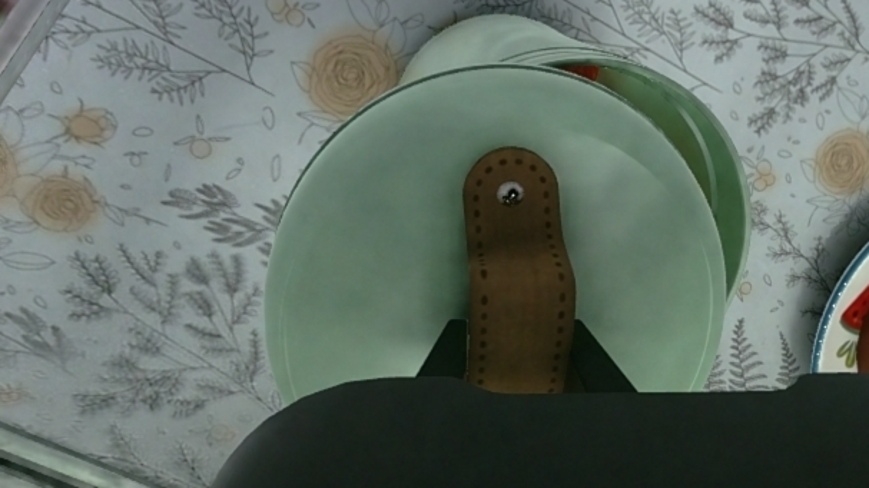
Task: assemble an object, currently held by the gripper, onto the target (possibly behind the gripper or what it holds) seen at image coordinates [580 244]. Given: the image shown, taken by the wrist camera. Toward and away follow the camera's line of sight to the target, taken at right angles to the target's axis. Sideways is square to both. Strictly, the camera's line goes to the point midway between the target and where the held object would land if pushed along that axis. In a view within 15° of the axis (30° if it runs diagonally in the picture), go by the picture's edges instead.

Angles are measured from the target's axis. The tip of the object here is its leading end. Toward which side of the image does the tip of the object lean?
Right
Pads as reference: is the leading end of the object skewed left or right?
left
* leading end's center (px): (499, 276)
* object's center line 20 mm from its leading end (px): (505, 317)
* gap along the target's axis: 8 mm
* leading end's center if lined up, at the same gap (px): (588, 256)
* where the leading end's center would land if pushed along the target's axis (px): (495, 262)
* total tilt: 5°
